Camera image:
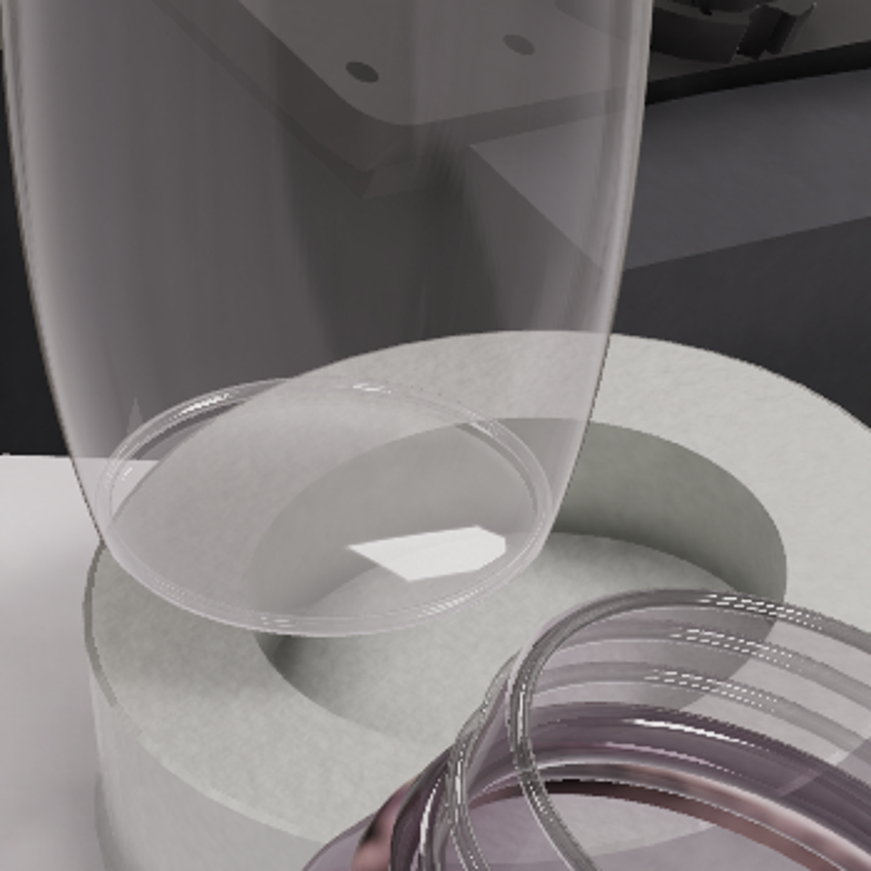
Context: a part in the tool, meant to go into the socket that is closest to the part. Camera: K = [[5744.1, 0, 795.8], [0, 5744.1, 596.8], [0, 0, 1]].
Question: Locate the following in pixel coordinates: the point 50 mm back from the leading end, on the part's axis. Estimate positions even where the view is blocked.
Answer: [325, 195]
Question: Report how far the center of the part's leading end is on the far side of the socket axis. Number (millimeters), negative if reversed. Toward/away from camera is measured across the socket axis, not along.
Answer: 7.6
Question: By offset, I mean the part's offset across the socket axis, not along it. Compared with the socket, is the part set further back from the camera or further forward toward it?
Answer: Further back
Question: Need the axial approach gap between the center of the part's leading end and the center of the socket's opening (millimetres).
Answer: 7.9 mm
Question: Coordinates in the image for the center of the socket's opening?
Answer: [516, 577]
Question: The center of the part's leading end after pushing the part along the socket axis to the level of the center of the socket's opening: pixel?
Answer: [328, 558]
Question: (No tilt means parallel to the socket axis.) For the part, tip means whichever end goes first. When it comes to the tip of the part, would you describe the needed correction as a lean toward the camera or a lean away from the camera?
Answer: Away
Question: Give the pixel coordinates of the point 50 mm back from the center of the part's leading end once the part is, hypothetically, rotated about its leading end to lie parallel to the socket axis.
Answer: [297, 209]
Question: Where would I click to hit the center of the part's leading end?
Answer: [324, 512]
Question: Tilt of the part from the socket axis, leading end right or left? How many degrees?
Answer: left, 4°
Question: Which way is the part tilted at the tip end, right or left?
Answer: Left
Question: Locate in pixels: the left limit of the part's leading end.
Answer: [93, 514]
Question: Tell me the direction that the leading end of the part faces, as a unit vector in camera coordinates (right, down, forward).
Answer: [-0.05, 0.83, 0.56]
